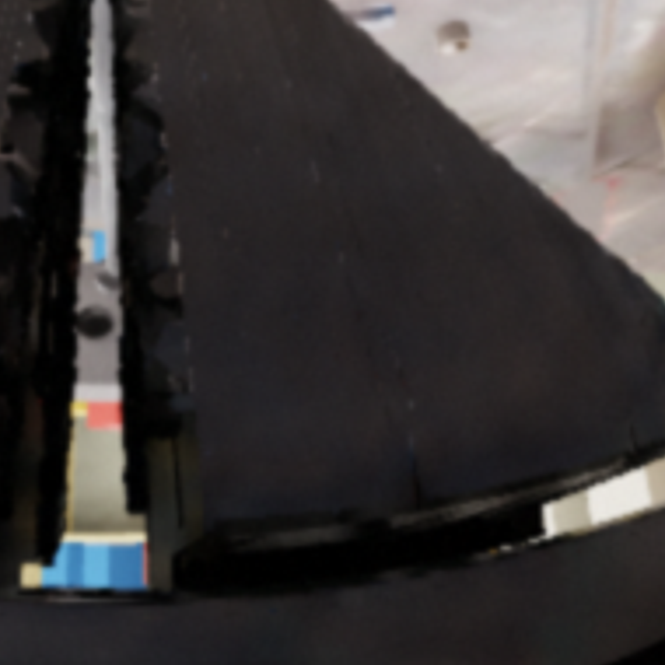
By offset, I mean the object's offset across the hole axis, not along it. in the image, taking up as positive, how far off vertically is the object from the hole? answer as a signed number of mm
-2.0 mm
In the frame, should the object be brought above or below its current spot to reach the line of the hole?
Above
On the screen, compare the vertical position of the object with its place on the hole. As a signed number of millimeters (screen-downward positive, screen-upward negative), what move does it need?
-2.0 mm
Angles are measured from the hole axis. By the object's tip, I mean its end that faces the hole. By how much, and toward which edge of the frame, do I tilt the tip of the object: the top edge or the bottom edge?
7° toward the top edge
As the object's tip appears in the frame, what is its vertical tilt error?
Tip tilted down
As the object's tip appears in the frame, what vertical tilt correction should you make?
Tip tilted up
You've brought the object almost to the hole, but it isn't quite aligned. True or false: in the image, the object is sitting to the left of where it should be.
False
